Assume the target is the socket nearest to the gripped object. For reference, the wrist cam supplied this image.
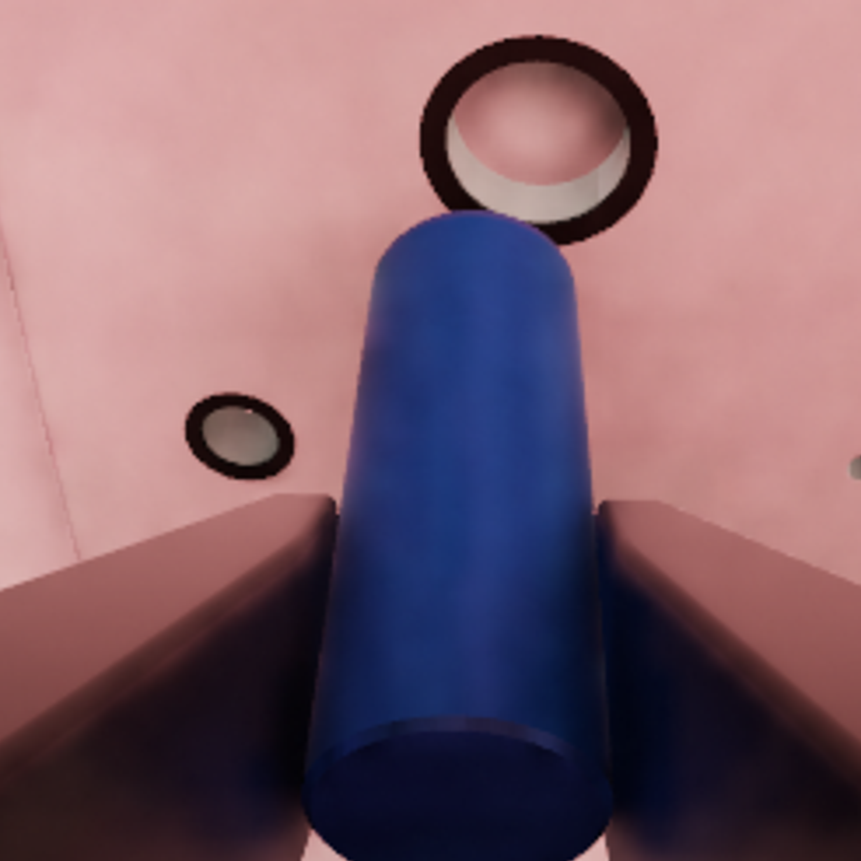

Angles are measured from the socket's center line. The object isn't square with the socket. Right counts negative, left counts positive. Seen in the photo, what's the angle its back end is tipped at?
-3°

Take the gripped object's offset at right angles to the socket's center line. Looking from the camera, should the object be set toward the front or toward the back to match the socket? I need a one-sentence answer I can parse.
It should be set toward the front.

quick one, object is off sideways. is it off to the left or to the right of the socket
to the left

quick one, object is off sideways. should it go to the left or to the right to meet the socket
to the right

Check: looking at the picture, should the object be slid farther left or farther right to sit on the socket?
Farther right
